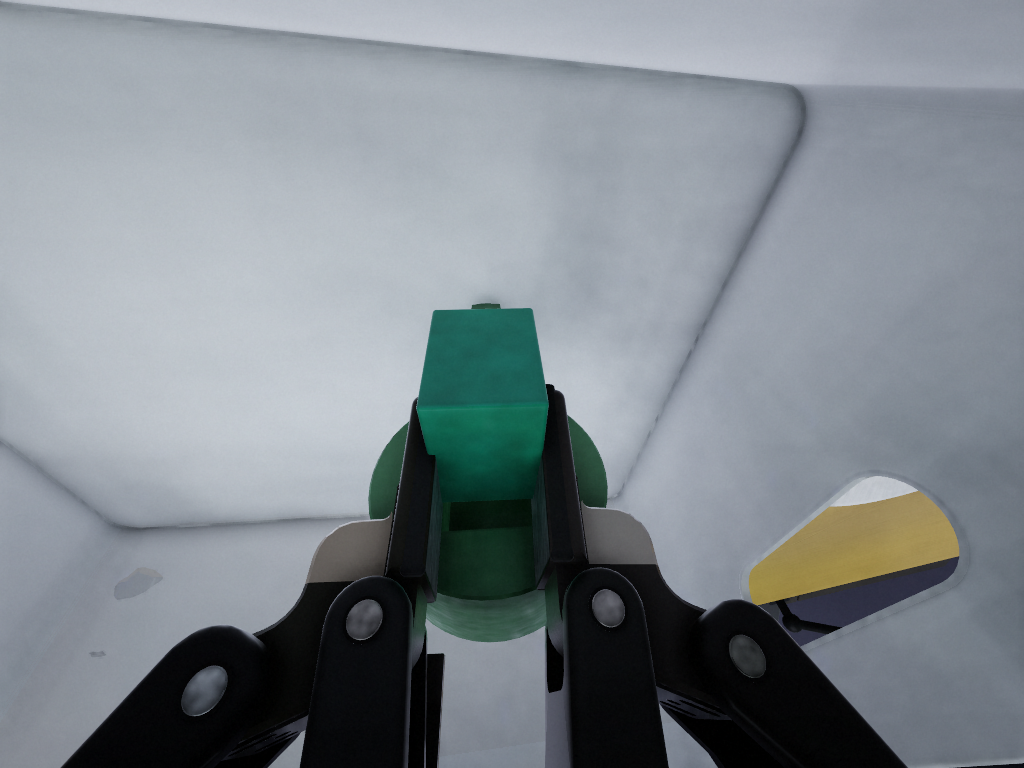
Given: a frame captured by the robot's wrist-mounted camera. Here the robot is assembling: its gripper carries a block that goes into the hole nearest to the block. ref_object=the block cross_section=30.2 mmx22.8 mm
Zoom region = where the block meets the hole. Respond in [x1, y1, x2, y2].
[360, 350, 630, 620]
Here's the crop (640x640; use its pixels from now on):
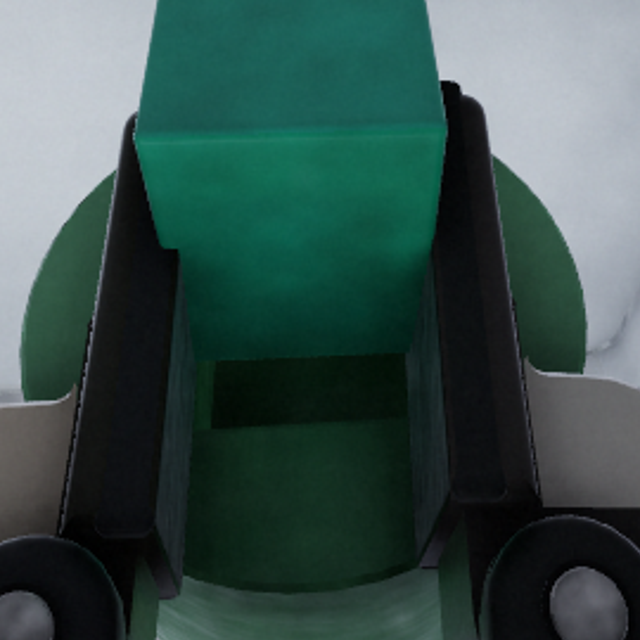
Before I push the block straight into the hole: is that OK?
Yes. It's lined up and straight, so guide it straight in.
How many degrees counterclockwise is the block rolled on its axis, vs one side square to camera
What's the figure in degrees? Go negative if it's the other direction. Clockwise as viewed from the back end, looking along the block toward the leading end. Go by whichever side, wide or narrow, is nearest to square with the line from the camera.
-2
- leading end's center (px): [304, 232]
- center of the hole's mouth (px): [305, 286]
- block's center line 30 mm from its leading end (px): [292, 23]
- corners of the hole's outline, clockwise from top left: [204, 183], [402, 173], [432, 416], [182, 431]
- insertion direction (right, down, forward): [0.00, 0.73, 0.68]
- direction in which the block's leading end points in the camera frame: [-0.01, 0.72, 0.70]
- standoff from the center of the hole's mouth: 9.1 mm
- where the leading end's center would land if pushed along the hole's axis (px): [307, 280]
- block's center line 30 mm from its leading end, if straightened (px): [287, 17]
